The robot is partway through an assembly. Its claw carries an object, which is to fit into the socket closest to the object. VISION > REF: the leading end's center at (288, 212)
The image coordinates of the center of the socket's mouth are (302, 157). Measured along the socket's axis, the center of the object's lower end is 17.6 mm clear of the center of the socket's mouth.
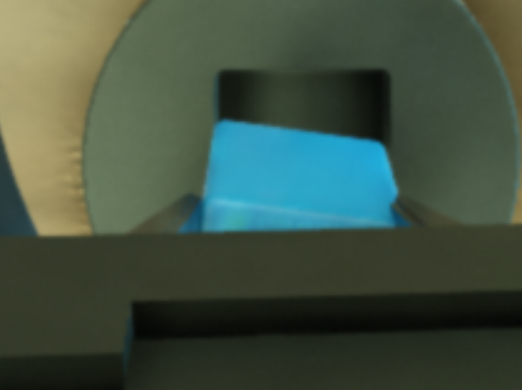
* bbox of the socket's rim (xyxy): [212, 68, 391, 247]
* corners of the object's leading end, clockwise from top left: (216, 116), (385, 139), (361, 309), (189, 286)
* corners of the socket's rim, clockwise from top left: (213, 69), (390, 68), (391, 245), (212, 247)
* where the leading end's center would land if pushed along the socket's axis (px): (288, 166)
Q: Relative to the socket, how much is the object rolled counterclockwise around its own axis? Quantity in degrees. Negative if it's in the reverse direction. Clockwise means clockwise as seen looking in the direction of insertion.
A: -8.5
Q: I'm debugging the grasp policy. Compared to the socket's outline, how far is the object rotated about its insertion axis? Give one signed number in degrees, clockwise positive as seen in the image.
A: 8.5°
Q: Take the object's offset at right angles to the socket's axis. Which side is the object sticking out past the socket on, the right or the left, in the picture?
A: left
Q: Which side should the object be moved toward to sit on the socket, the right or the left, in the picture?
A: right
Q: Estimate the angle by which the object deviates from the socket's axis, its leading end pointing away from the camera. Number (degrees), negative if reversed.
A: 0.2
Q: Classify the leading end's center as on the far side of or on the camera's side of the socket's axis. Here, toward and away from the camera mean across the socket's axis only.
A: far side
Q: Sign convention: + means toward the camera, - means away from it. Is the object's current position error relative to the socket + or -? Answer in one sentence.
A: The error is -.
